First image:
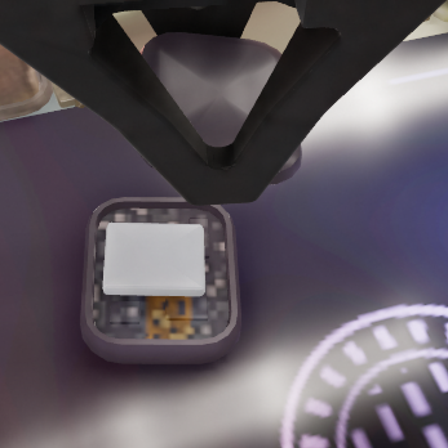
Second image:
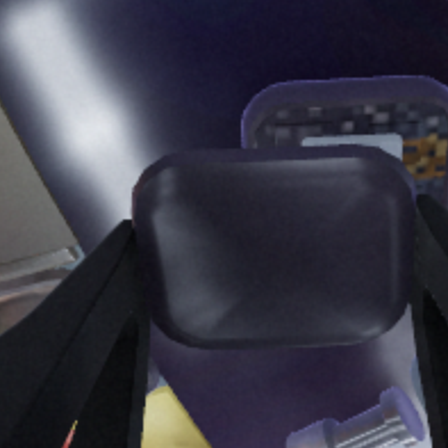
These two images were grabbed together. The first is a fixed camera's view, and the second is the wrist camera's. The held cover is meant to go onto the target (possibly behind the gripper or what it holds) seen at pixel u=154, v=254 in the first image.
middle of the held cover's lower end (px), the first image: [216, 109]
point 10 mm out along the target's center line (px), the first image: [155, 229]
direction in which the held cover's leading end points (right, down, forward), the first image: [-0.13, 0.59, 0.80]
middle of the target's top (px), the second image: [352, 193]
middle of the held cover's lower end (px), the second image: [276, 250]
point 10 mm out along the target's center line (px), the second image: [357, 222]
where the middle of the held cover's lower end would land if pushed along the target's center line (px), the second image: [273, 141]
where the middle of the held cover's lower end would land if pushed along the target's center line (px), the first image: [207, 204]
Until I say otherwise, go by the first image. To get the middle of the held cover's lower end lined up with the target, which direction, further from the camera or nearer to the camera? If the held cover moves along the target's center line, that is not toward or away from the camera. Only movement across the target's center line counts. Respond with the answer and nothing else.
nearer
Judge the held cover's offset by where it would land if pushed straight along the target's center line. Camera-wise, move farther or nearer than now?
Nearer
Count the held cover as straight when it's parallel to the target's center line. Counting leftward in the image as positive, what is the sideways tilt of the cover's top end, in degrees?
-6°
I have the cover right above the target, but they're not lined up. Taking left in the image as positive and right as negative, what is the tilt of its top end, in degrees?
-6°
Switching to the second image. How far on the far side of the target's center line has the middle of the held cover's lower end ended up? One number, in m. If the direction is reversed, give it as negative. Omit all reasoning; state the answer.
-0.0143
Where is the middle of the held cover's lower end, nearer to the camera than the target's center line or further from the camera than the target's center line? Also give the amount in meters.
0.0143 m nearer
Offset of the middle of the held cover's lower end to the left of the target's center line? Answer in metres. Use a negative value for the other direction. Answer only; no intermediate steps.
0.0144
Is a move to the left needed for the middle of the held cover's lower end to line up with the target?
no
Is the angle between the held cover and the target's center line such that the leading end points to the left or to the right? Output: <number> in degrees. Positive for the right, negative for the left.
-1
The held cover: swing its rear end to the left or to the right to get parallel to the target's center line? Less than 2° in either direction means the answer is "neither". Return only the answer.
neither
